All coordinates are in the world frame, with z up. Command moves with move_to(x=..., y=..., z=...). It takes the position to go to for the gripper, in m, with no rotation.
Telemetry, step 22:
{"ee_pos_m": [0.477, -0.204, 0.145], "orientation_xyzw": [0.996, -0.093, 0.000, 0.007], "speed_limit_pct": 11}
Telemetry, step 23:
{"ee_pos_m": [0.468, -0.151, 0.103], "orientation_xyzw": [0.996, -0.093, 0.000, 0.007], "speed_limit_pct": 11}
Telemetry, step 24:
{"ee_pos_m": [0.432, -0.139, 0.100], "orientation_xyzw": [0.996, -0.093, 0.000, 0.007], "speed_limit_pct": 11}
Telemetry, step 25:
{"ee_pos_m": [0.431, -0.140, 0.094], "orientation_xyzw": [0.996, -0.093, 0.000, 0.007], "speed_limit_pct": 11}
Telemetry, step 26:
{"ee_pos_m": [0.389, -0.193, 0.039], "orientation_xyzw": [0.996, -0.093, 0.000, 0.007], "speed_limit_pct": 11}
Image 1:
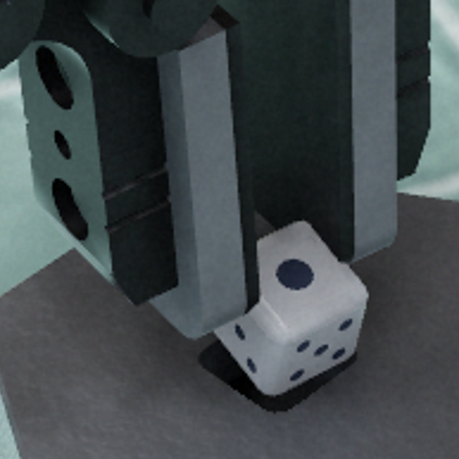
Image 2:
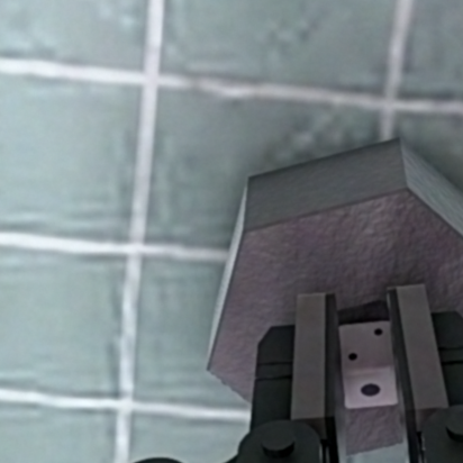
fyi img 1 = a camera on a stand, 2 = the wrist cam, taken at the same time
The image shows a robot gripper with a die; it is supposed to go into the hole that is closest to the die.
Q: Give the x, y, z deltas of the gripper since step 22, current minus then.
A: [-0.088, 0.011, -0.106]

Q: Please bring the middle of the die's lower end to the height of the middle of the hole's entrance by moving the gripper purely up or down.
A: move_to(x=0.389, y=-0.193, z=0.037)
